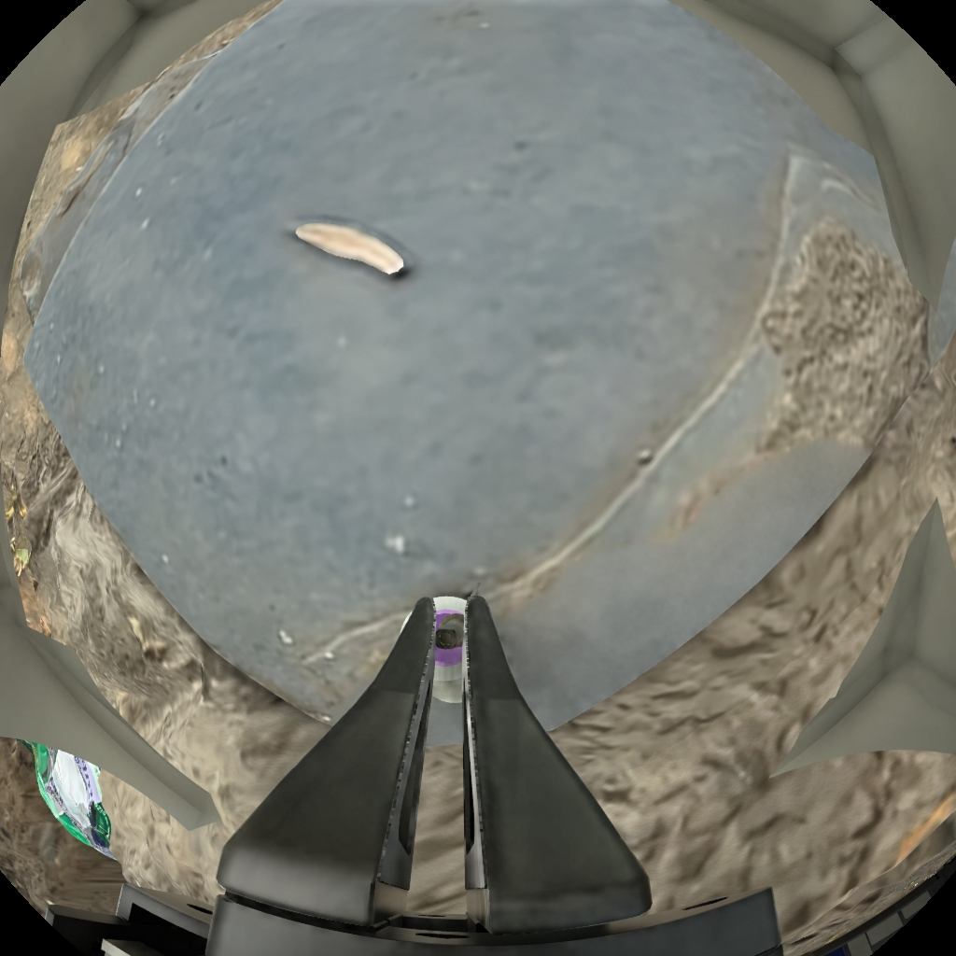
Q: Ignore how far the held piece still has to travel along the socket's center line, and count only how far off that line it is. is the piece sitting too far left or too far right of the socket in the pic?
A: too far right
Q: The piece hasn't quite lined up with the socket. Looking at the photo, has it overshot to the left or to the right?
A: It has overshot to the right.
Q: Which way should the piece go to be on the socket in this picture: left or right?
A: left
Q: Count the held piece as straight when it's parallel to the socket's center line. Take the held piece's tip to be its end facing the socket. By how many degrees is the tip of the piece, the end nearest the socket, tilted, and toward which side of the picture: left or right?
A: 9.4° to the right
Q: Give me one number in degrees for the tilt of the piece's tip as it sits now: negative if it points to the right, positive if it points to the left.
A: -9.4°
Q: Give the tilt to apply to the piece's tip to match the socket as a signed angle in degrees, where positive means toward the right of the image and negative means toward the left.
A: -9.4°
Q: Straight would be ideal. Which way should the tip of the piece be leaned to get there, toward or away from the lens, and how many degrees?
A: Toward the lens, 24.6°
